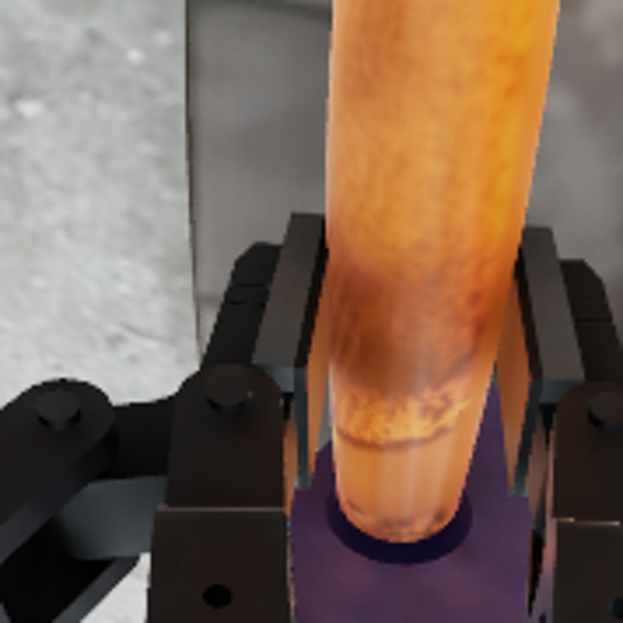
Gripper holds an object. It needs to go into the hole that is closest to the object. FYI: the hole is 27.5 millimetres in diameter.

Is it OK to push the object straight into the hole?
No. Swing the object's rear end 9° farther from the camera, pivoting on its leading end. Move the object 2 mm closer to the camera. Then guide it straight in.
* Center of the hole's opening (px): (399, 510)
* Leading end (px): (398, 496)
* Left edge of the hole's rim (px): (325, 502)
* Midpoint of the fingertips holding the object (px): (417, 295)
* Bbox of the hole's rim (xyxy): [325, 460, 472, 565]
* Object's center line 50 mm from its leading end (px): (415, 313)
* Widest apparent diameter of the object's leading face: 120 px
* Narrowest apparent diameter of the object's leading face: 94 px
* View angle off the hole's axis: 42°
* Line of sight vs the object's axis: 34°
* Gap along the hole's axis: 2 mm
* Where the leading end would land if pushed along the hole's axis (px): (397, 502)
